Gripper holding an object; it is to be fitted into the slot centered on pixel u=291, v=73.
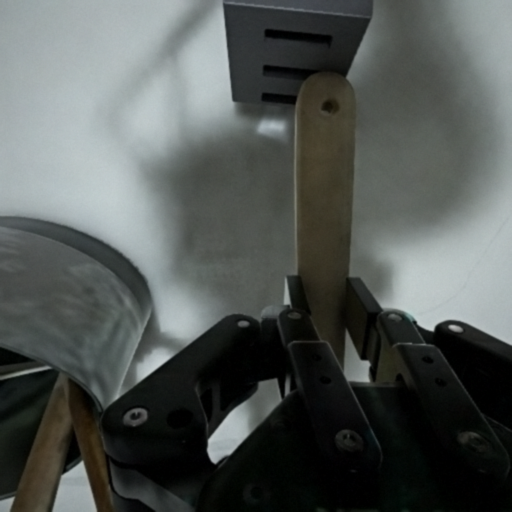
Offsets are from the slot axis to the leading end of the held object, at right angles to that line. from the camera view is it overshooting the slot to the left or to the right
to the right
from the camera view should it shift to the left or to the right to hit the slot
to the left
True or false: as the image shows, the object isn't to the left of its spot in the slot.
True
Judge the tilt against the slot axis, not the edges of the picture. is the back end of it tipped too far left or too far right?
right
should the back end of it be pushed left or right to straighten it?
left
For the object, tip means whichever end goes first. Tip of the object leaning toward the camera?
Yes
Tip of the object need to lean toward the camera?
No
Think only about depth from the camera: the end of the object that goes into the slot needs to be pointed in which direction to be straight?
Away from the camera
